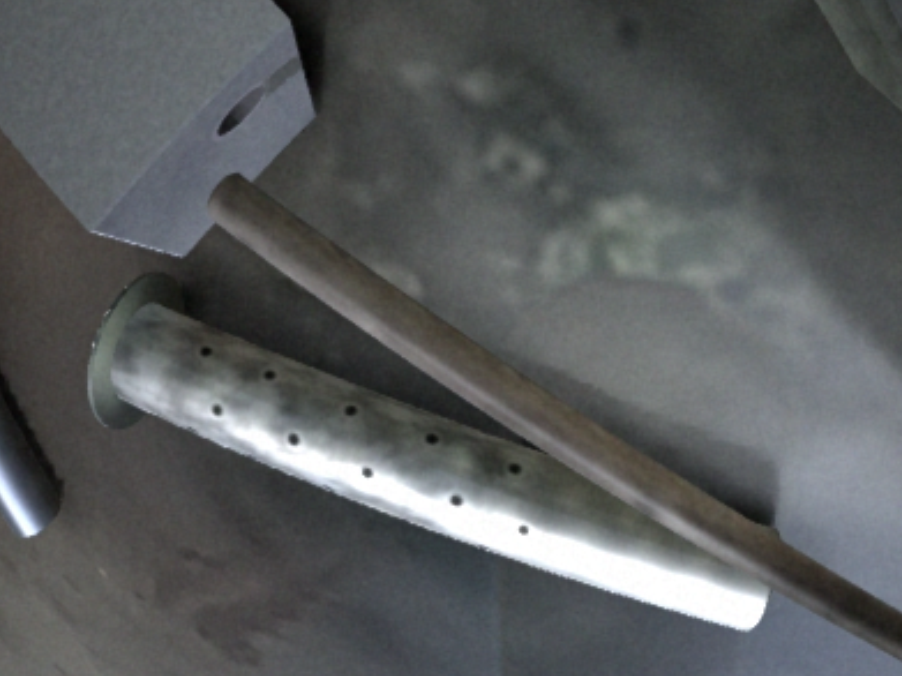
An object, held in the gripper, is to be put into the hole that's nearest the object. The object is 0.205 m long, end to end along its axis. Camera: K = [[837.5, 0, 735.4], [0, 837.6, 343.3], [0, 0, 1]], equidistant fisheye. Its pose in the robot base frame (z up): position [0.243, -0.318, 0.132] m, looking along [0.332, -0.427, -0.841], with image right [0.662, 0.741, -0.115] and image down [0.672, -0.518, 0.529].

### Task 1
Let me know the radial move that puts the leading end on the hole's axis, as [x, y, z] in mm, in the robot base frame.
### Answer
[0.0, 3.9, -10.6]
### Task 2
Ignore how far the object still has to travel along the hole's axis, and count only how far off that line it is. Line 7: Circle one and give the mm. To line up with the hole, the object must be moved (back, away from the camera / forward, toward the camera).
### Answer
Back, away from the camera, 5 mm
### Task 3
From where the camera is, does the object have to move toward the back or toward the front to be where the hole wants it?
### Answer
back
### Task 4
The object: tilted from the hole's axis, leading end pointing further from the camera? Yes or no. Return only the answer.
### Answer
yes
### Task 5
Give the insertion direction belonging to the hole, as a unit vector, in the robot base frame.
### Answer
[-1.00, 0.00, 0.00]
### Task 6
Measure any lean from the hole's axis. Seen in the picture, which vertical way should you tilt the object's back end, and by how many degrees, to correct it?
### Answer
Down, 9°
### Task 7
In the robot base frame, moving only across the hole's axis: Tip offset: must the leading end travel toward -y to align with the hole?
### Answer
no
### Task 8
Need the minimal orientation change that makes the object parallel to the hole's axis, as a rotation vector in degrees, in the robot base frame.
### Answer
[0, -2, -11]
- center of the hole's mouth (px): (241, 110)
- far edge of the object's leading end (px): (226, 196)
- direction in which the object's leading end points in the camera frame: [-0.79, -0.54, -0.28]
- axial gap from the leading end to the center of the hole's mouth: 7 mm
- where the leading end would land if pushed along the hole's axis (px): (185, 155)
